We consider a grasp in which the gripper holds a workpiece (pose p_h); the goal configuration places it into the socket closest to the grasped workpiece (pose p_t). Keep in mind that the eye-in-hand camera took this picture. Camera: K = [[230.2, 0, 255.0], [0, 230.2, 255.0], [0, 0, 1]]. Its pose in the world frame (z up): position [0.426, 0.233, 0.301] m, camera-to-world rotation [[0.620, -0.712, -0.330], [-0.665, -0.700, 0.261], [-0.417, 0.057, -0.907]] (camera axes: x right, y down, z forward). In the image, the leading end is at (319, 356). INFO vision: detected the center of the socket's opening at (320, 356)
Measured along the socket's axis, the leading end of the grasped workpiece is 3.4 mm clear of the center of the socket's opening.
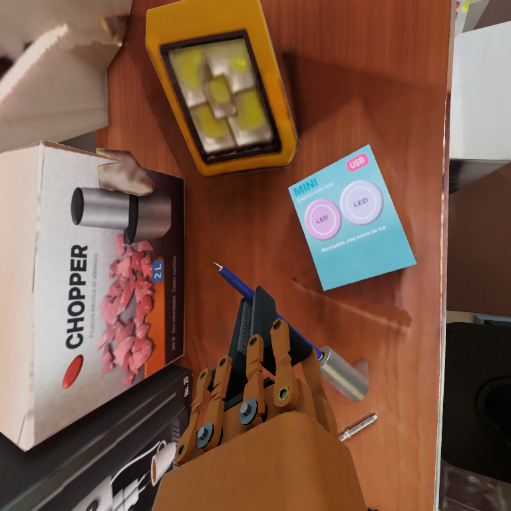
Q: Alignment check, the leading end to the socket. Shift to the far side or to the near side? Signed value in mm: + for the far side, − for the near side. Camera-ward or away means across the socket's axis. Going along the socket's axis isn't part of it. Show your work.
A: Leading end at (319, 356), socket at (320, 356)
Gap along the axis ≈ 3.4 mm
Pushed straight in, it lands at (322, 358)
Its miss has a component of 2.8 px to the near side
Scale that way ≈ 0.51 px/mm
Offset = 2.8 / 0.51 = 5.5 mm
=> 5.5
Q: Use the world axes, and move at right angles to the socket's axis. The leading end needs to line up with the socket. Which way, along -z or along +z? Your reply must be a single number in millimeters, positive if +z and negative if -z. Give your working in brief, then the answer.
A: Move toward the bottom of the picture ≈ -0.1 mm, along [-0.88, -0.14, 0.45]
Move to the far side ≈ 5.5 mm, along [-0.47, 0.27, -0.84]
z: -0.1 × 0.45 + 5.5 × -0.84 = -4.7 mm
=> -4.7
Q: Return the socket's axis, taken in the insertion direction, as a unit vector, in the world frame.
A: [0.00, -0.95, -0.30]
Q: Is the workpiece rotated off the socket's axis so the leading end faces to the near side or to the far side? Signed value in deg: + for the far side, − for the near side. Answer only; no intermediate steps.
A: 14
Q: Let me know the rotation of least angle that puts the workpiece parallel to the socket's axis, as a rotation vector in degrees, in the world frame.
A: [-12, -2, 7]
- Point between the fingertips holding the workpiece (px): (257, 302)
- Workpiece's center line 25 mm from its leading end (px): (303, 342)
